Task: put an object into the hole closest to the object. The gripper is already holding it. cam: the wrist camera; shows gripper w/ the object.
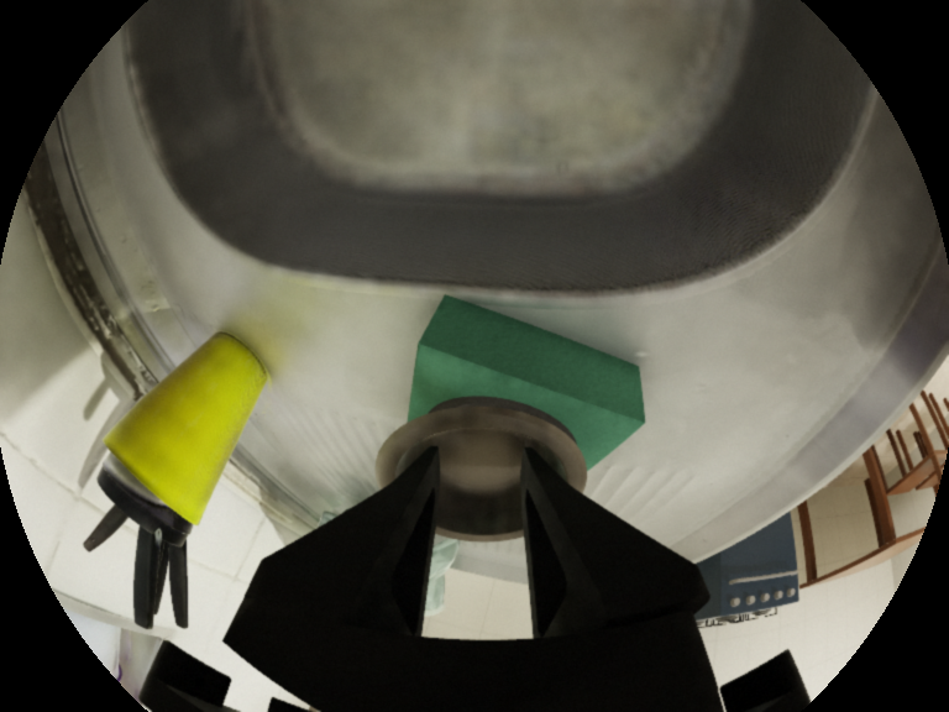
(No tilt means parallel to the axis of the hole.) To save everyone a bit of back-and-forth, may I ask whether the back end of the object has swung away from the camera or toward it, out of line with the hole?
Toward
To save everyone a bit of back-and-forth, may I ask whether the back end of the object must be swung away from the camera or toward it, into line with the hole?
Away
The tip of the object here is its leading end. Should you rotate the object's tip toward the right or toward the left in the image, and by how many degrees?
Toward the right, 9.5°
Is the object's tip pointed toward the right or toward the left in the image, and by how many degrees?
Toward the left, 9.5°
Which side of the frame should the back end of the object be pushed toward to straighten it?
Left
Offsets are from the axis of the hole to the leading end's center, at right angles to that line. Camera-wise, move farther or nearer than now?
Farther
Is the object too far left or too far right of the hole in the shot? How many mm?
Left, 5.6 mm
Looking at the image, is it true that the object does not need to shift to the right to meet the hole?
No
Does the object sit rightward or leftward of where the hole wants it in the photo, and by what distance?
Leftward, 5.6 mm
